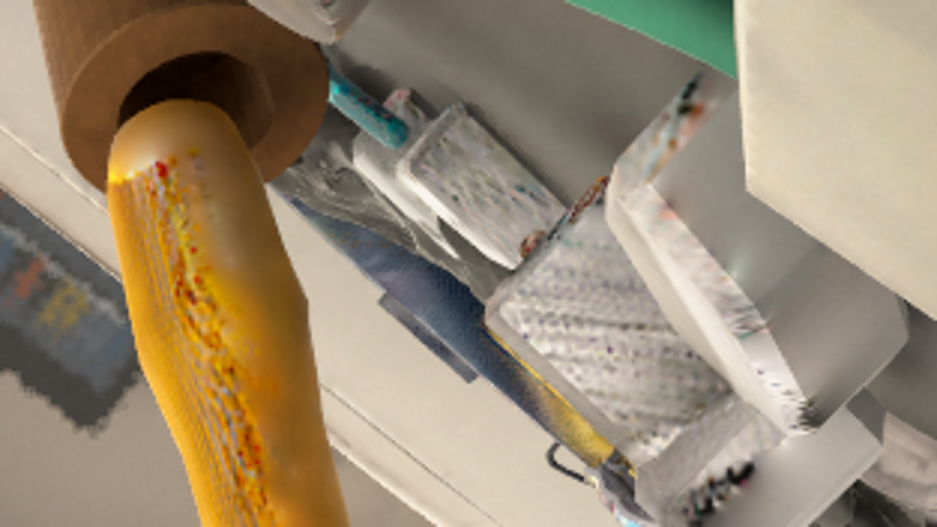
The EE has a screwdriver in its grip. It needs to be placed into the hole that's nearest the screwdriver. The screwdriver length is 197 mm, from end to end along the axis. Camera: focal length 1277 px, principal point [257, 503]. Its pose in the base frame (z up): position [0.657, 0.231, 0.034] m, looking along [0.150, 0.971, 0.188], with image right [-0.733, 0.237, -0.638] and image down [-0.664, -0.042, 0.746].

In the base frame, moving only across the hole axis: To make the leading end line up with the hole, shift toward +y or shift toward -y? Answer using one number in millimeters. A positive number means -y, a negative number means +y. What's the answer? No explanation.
-1.3
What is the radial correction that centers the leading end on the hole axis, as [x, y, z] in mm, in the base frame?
[-2.4, 1.3, -3.4]
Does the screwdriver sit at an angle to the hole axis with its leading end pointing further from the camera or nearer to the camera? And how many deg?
Nearer, 2°
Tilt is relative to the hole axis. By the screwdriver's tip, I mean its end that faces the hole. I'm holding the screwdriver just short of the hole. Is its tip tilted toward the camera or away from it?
Toward the camera.
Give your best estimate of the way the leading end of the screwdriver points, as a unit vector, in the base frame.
[0.81, 0.40, -0.43]
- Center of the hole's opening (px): [197, 116]
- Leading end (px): [169, 131]
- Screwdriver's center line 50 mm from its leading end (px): [251, 438]
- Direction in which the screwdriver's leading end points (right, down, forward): [-0.23, -0.87, 0.43]
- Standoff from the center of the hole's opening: 1.6 mm
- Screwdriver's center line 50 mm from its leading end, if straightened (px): [251, 430]
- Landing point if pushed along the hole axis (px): [167, 123]
